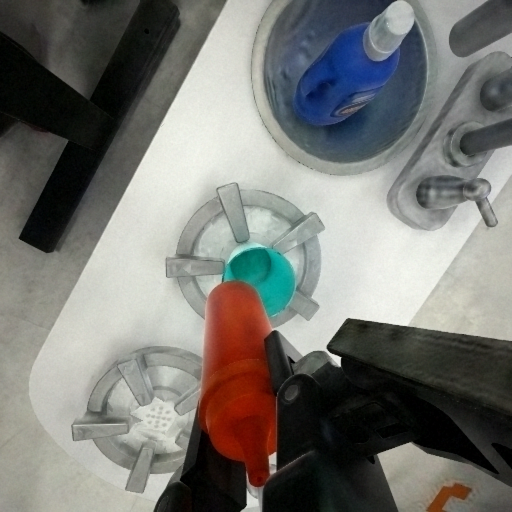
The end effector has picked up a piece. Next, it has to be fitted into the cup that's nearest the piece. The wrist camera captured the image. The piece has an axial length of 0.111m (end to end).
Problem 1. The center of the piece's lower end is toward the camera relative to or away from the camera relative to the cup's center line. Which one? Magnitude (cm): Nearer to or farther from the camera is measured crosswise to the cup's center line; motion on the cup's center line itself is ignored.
0.96 cm away
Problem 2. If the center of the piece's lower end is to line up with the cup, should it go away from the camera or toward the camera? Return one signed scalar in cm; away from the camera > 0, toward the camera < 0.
-0.96
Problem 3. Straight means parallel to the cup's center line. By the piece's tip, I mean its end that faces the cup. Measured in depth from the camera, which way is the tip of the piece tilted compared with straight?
Toward the camera
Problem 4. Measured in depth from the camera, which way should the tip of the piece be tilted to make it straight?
Away from the camera
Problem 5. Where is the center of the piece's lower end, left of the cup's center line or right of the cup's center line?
left
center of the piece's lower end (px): [233, 305]
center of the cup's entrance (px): [259, 284]
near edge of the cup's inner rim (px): [252, 249]
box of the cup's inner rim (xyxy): [223, 249, 294, 317]
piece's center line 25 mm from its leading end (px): [236, 324]
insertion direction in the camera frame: [-0.10, -0.17, 0.98]
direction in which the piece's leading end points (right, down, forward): [-0.12, -0.23, 0.96]
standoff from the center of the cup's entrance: 0.17 cm
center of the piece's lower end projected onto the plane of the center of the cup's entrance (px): [233, 304]
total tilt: 4°
